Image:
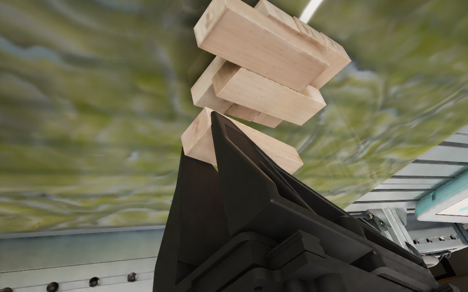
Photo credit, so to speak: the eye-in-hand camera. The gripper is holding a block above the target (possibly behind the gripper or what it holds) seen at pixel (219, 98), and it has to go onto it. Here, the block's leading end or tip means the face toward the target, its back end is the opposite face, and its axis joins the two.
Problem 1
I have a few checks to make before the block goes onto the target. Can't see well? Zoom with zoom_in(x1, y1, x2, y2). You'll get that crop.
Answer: zoom_in(150, 0, 340, 190)
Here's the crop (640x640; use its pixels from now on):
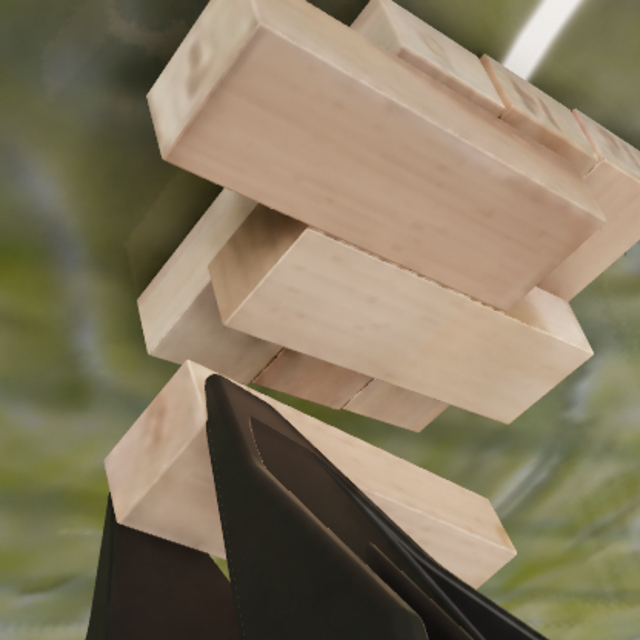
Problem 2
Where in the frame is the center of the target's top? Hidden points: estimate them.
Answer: (233, 332)
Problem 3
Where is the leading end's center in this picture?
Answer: (312, 481)
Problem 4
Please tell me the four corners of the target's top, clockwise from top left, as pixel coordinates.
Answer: (218, 267), (322, 308), (246, 388), (144, 355)
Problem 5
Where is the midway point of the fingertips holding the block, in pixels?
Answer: (193, 447)
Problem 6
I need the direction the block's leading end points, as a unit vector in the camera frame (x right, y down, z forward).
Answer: [-0.26, -0.70, 0.66]
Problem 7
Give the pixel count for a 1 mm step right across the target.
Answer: 5.2
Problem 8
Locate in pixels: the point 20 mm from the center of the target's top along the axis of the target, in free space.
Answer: (255, 412)
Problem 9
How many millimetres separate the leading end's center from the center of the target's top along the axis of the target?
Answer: 32.8 mm
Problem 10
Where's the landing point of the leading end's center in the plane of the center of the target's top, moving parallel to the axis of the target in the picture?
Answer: (273, 346)
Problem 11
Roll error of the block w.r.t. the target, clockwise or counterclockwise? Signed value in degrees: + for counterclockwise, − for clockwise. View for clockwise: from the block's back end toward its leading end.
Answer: -4
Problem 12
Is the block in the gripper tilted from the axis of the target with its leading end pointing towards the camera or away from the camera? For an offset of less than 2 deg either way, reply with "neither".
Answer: away
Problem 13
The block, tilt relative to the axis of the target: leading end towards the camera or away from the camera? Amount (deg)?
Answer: 9 deg away
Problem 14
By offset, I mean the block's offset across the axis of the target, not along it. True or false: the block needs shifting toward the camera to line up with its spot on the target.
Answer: True
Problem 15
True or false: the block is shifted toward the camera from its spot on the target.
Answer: False
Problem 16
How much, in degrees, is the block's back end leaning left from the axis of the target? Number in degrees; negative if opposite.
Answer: -4
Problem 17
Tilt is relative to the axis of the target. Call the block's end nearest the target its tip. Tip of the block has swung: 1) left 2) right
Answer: 1
